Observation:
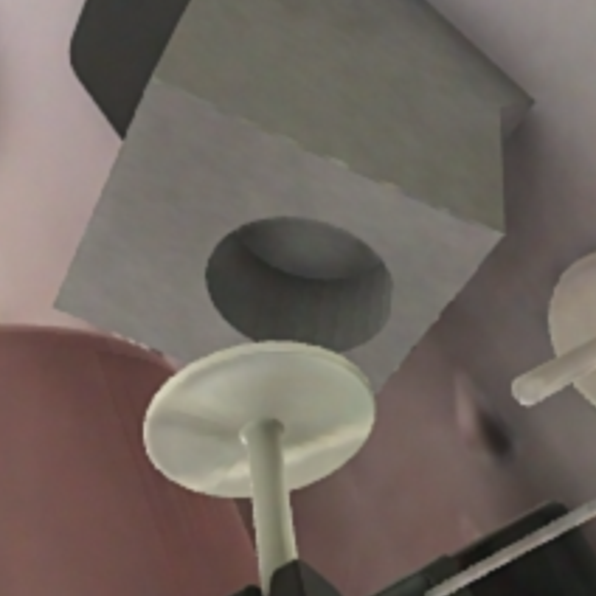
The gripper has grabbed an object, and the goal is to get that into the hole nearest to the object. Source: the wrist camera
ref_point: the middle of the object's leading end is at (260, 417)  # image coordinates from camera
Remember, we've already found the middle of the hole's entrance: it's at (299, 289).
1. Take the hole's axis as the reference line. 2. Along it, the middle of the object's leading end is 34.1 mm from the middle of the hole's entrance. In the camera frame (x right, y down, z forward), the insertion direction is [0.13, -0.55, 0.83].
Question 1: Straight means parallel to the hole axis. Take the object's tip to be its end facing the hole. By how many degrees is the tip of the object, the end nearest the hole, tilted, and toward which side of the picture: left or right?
16.4° to the left
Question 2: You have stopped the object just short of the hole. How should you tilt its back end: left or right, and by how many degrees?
Left, 16.4°
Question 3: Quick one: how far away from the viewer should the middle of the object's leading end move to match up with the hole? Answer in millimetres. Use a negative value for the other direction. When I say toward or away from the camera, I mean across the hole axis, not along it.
7.0
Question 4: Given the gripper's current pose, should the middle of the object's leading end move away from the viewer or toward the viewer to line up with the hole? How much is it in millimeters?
Away, 7.0 mm
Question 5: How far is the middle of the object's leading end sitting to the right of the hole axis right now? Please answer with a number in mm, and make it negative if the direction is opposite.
-1.9
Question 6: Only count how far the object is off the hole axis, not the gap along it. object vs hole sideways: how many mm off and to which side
1.9 mm, left
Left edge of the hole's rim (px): (205, 269)
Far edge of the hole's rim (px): (285, 352)
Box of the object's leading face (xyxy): [144, 339, 372, 486]
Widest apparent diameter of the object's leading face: 231 px
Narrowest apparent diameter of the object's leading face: 144 px
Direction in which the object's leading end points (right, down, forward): [-0.15, -0.56, 0.81]
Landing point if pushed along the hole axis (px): (295, 261)
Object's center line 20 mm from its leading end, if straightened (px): (233, 540)
